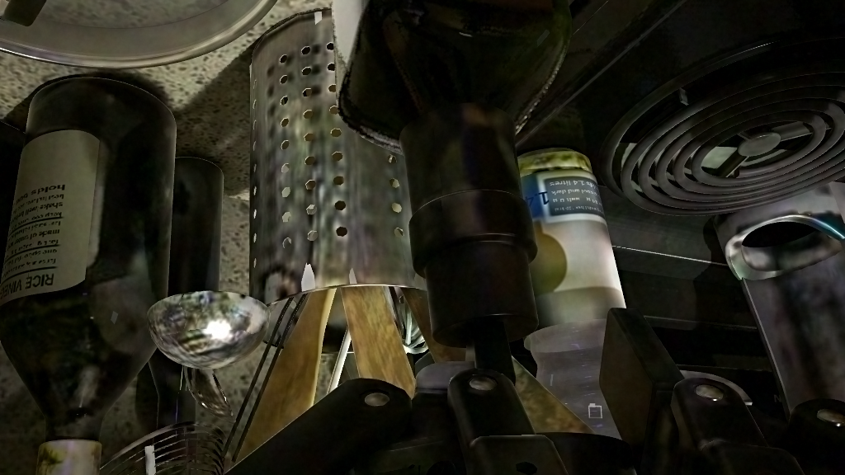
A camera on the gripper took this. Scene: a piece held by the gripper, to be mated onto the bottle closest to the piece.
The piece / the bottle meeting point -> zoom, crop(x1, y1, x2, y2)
crop(330, 155, 650, 475)
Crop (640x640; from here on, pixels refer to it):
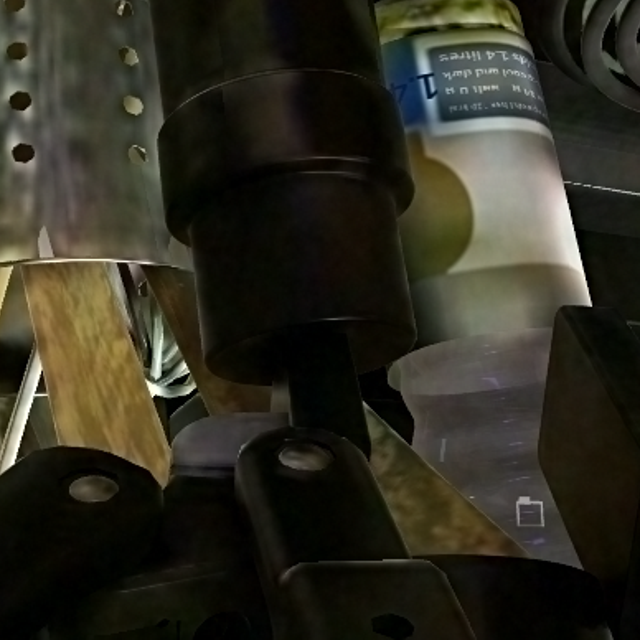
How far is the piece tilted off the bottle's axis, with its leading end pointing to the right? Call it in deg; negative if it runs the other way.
+8
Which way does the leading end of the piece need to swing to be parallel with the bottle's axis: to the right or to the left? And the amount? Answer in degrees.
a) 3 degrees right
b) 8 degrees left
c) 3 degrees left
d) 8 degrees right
b
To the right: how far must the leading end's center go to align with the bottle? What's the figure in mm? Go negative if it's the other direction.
-12.3
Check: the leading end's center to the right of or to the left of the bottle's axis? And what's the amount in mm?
12.3 mm right
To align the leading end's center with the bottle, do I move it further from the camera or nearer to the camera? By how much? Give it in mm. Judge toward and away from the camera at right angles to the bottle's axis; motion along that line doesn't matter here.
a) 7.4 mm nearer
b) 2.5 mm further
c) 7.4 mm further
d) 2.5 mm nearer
d
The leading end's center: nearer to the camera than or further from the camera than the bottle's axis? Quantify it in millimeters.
2.5 mm further
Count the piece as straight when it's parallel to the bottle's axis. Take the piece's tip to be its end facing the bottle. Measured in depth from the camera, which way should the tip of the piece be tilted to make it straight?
Toward the camera
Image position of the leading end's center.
(460, 582)
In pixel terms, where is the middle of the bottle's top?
(311, 356)
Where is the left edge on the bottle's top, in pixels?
(204, 371)
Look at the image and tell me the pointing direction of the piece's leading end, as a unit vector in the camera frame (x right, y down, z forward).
[0.04, -0.89, 0.46]
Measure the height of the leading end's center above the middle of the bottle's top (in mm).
26.5
